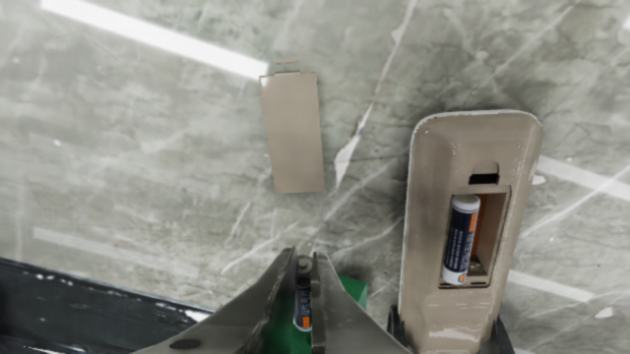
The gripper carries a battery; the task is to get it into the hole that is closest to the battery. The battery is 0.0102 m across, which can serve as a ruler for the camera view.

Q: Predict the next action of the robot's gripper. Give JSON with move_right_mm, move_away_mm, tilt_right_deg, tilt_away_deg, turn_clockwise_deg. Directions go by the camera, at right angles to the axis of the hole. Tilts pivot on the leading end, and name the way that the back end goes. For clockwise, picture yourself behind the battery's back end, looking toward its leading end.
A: {"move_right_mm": 4.9, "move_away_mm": -7.4, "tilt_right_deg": -1, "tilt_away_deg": 12, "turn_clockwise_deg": 0}
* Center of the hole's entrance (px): (318,337)
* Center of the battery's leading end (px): (305,321)
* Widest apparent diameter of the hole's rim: 25 px
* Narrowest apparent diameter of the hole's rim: 21 px
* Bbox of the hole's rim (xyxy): [305, 326, 330, 348]
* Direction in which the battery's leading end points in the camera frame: [0.01, 0.75, 0.66]
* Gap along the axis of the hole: 2.0 mm
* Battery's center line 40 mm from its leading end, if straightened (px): (300,252)
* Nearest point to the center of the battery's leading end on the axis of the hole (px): (318,334)
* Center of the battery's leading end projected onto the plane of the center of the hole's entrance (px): (306,324)
